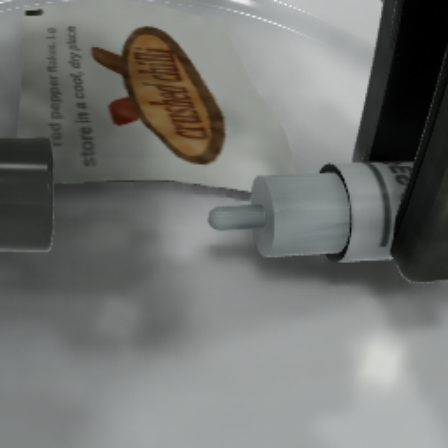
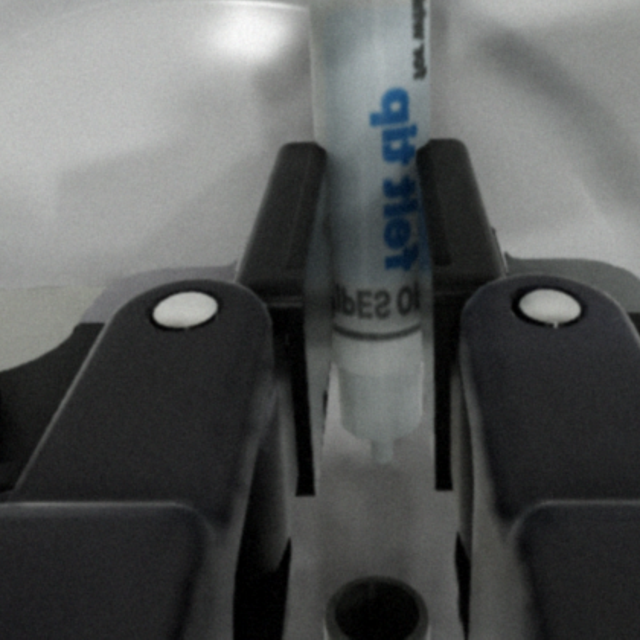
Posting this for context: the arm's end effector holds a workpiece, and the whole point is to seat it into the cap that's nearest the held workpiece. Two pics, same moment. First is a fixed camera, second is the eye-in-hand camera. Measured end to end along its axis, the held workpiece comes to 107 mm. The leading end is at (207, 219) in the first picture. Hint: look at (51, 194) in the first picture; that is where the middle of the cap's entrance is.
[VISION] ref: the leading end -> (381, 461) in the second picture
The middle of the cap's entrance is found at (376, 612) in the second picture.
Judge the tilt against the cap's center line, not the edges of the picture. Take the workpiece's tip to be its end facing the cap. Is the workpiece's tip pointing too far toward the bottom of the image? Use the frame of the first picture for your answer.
Yes
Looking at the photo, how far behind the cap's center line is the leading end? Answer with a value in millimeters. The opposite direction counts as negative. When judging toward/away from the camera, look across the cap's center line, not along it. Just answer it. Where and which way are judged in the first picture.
2
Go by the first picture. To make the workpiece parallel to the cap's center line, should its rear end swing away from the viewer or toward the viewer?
away
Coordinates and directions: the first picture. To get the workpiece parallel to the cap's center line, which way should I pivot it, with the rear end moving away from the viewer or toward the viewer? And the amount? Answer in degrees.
away, 4 deg
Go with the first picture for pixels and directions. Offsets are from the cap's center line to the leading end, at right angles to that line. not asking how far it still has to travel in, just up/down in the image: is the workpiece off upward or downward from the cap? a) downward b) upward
a
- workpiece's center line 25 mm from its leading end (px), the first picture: (371, 211)
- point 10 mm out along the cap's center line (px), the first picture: (127, 195)
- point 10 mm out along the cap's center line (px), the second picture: (376, 550)
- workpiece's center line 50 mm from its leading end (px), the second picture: (372, 118)
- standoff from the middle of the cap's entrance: 22 mm
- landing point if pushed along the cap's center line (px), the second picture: (381, 594)
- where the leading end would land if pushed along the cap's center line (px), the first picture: (50, 216)
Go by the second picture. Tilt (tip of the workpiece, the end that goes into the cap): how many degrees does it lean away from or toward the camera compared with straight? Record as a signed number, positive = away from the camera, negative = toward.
7°
